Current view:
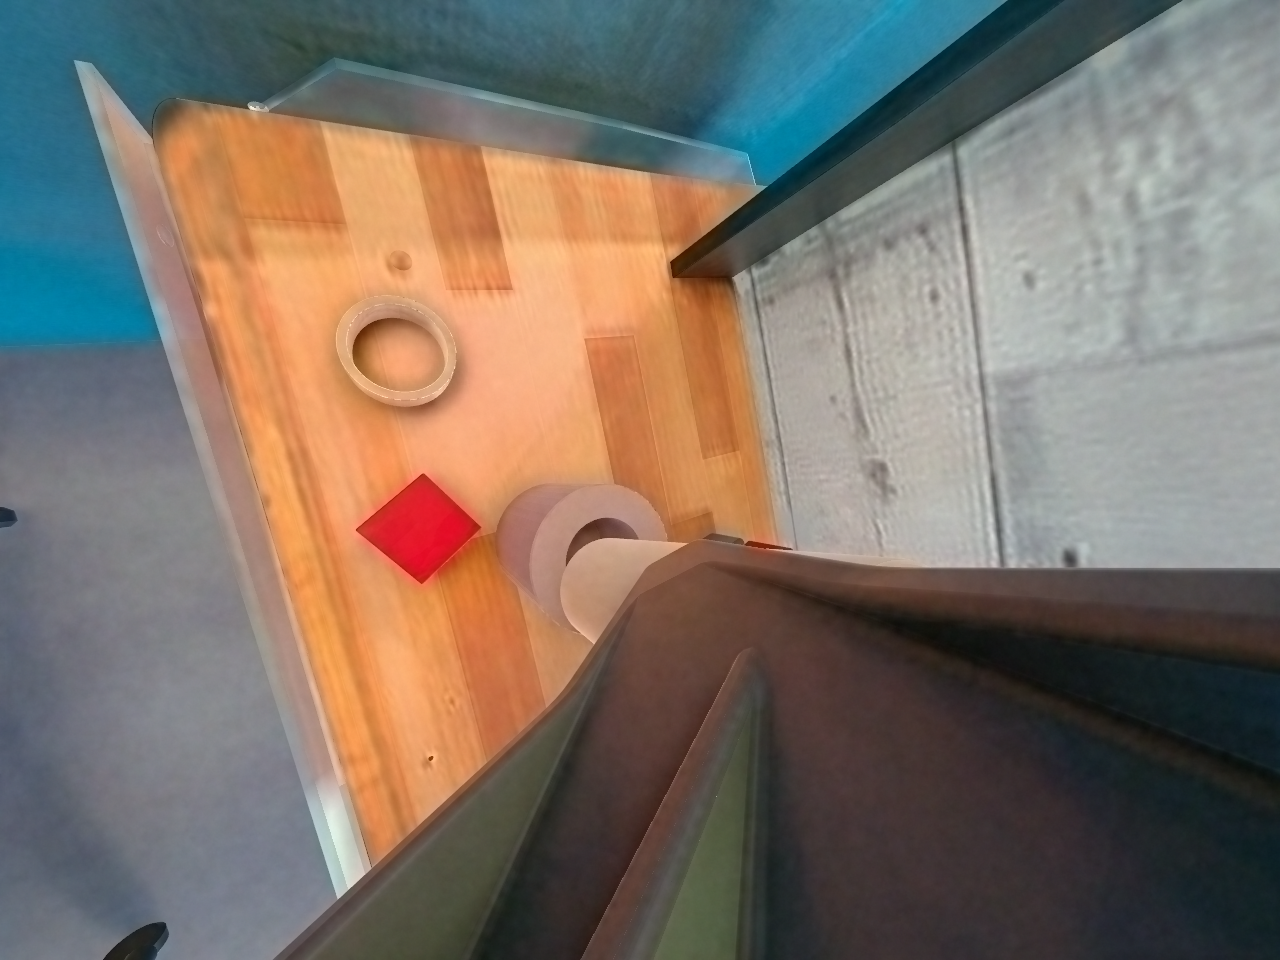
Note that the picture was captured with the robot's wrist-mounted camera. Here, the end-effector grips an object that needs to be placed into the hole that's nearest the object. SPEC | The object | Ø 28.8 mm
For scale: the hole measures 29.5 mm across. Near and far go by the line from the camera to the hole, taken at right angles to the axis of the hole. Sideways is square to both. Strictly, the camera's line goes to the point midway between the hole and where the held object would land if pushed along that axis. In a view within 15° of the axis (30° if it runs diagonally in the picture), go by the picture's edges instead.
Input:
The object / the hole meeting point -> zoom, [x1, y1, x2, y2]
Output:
[420, 450, 690, 720]
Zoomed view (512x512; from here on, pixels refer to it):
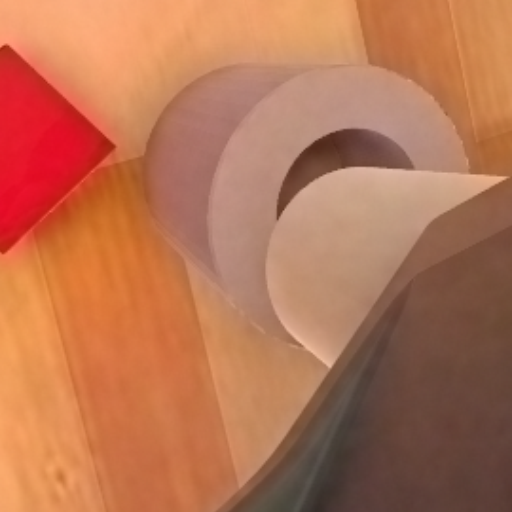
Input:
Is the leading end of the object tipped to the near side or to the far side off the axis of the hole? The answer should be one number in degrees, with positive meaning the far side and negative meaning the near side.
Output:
7
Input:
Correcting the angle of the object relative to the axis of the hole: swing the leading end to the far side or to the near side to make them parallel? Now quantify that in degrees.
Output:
Near side, 7°
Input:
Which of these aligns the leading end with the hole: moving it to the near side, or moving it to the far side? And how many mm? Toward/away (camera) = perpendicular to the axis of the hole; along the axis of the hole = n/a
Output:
Far side, 6.8 mm
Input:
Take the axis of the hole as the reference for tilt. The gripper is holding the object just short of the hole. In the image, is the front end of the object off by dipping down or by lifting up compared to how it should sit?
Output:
down
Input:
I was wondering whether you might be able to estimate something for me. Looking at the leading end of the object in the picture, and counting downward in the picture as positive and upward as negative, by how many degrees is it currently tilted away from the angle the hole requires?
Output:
+3°
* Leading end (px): (356, 260)
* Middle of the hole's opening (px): (352, 207)
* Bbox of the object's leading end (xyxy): [264, 166, 439, 357]
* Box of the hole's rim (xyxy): [276, 128, 421, 286]
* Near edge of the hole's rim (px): (285, 175)
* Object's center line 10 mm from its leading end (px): (379, 269)
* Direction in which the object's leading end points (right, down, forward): [-0.41, 0.10, 0.91]
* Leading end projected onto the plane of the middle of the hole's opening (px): (304, 232)
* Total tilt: 7°
